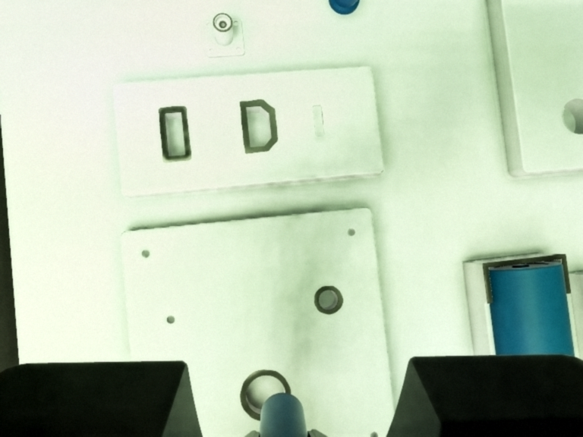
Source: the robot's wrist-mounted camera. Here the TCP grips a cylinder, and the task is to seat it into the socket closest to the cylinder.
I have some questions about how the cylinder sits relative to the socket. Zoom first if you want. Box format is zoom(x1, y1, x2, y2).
zoom(200, 307, 330, 437)
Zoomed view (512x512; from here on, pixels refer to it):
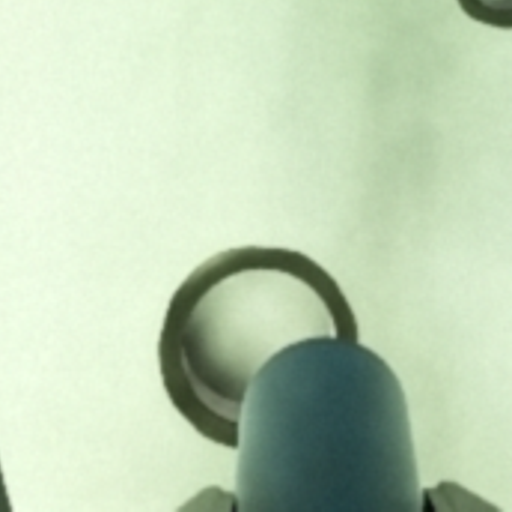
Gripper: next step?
Tilt the cylinder's tail end 4° right, pivoting on its leading end. Move the cylinder 5 mm left and 1 mm away from the camera. Then guide it straight in.
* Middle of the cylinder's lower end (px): [324, 420]
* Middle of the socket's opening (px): [259, 348]
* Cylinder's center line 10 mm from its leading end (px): [326, 462]
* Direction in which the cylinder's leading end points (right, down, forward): [-0.03, 0.04, 1.00]
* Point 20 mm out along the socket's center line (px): [269, 411]
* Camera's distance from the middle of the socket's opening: 22.0 cm
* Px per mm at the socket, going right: 9.2
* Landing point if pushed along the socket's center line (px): [302, 329]
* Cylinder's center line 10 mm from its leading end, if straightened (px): [333, 459]
